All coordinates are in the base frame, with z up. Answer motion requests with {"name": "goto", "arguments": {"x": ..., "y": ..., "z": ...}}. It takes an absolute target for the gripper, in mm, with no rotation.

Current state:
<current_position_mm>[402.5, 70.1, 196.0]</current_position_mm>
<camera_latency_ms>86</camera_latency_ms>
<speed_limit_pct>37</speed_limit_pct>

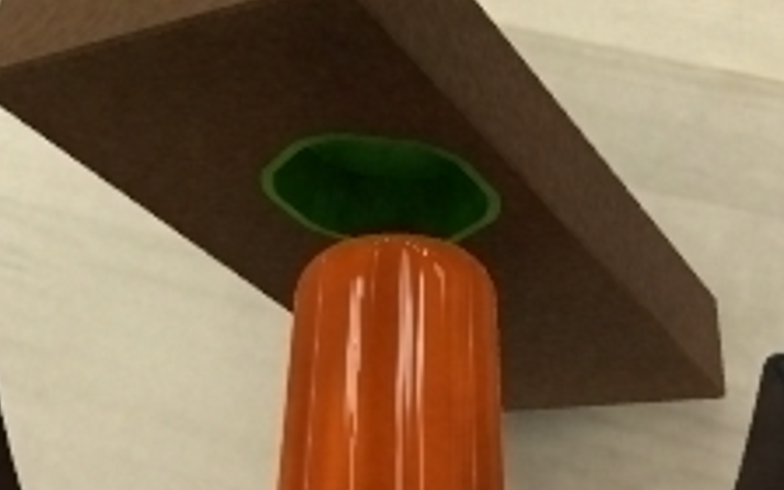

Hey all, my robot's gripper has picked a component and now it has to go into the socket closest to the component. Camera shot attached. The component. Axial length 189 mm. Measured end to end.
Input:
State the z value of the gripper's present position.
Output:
196.0 mm

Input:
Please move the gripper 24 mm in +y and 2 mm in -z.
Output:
{"name": "goto", "arguments": {"x": 402.5, "y": 94.1, "z": 194.0}}
